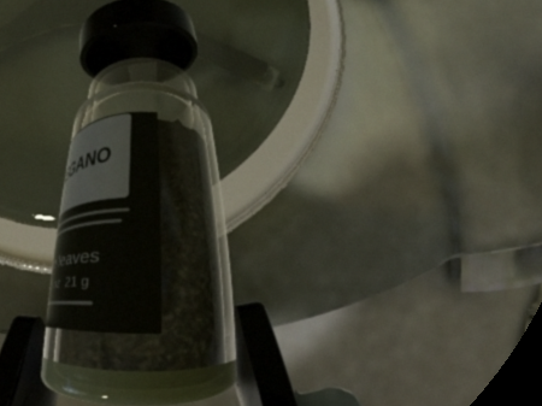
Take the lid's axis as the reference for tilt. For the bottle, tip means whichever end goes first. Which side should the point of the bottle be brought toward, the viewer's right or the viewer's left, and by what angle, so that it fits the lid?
The viewer's left, 4°

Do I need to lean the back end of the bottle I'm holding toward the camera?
No.

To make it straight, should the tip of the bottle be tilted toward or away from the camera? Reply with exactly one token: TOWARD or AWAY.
TOWARD
